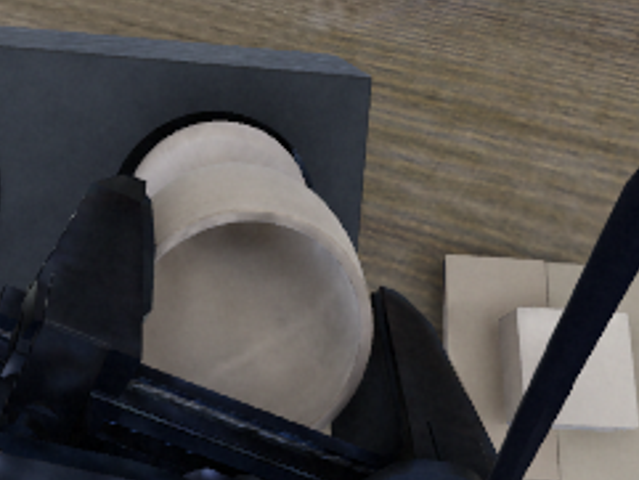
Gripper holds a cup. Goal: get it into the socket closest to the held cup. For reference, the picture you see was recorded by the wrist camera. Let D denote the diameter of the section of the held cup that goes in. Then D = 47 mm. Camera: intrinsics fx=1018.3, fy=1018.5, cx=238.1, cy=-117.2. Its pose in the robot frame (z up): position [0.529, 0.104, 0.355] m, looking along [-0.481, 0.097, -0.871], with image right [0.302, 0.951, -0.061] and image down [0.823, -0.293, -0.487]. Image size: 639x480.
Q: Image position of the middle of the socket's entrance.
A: [212, 218]

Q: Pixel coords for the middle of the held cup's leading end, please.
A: [216, 209]

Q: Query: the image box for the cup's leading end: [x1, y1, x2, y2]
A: [125, 119, 306, 297]

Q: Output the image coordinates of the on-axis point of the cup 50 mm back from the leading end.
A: [239, 316]

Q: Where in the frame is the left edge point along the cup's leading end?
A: [124, 212]

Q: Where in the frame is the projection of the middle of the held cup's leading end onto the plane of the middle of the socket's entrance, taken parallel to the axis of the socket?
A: [213, 194]

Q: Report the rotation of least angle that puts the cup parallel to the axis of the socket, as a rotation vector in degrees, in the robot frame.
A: [-1, -8, 0]

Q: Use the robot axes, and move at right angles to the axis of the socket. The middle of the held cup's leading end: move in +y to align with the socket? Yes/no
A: no

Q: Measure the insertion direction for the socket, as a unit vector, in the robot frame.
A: [-0.45, 0.00, -0.89]

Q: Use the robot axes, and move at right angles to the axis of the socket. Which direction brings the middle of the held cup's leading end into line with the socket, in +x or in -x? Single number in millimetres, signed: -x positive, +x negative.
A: -4.8

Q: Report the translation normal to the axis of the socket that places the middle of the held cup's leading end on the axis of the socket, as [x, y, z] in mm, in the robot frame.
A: [4.8, -1.8, -2.5]

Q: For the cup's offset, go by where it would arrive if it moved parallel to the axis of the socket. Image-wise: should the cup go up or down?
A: Down

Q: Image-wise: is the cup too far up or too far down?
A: Too far up

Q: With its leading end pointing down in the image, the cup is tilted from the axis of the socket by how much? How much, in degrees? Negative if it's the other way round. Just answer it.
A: -8

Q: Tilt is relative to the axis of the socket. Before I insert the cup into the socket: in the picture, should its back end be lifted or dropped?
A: Lifted
